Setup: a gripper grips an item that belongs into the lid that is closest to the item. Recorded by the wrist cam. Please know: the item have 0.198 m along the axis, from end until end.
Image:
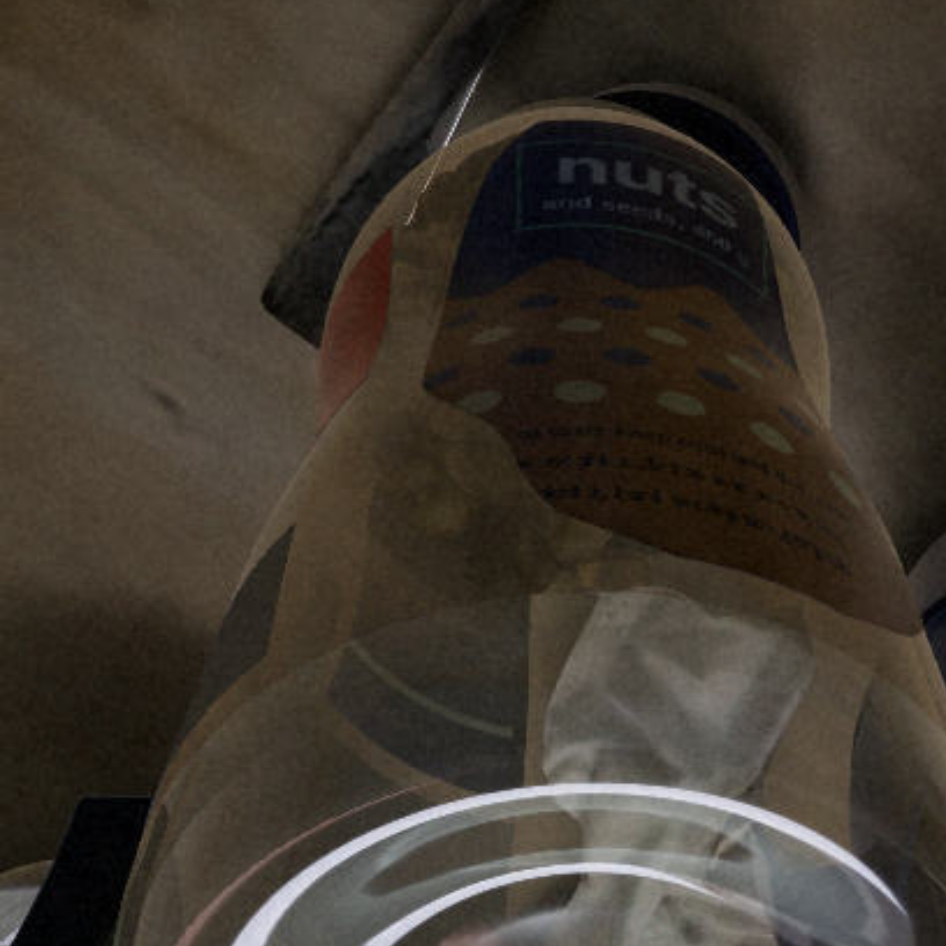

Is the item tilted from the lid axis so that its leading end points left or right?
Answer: left
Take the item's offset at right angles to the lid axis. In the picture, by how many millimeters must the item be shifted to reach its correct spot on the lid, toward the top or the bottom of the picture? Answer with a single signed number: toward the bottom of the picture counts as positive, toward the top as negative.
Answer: +3.5 mm
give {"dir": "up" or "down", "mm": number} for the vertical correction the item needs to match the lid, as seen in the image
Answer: {"dir": "down", "mm": 3.5}
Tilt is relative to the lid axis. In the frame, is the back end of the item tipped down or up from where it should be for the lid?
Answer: down
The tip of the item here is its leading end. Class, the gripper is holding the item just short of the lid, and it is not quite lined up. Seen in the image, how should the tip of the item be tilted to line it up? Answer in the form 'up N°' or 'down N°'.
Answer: down 7°
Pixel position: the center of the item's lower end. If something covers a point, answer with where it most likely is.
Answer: [579, 245]
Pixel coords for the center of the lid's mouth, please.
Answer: [645, 249]
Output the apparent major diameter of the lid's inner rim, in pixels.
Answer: 296 px
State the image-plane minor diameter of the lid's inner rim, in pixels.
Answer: 277 px
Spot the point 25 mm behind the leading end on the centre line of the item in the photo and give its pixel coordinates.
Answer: [579, 291]
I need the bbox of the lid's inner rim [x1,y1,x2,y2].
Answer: [502, 100, 791, 389]
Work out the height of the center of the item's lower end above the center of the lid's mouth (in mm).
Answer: 13.7 mm
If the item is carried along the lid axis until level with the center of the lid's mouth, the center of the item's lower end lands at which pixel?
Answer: [596, 231]
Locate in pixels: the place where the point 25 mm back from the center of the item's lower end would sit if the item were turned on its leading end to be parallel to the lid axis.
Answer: [544, 275]
